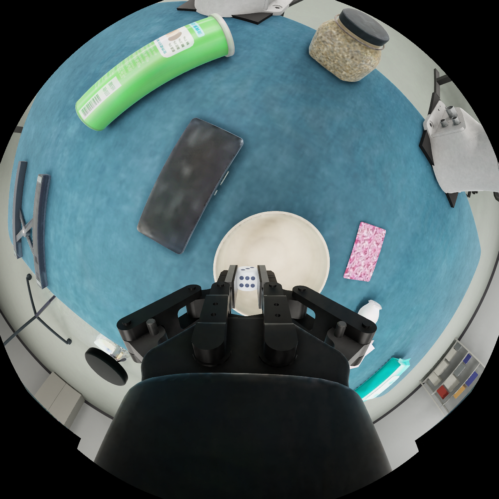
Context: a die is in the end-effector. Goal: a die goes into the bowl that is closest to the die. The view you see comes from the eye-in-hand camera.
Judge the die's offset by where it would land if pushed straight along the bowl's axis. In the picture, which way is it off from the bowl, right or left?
left
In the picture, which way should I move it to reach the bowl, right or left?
right
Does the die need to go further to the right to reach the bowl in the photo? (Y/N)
Y
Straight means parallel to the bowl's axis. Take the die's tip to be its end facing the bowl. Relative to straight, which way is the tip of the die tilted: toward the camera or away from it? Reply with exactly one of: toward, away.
away
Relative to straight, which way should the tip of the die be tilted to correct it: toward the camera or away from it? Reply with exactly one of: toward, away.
toward
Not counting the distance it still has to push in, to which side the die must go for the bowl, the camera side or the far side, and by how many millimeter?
To the far side, 5.9 mm.
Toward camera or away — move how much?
5.9 mm away from the camera.
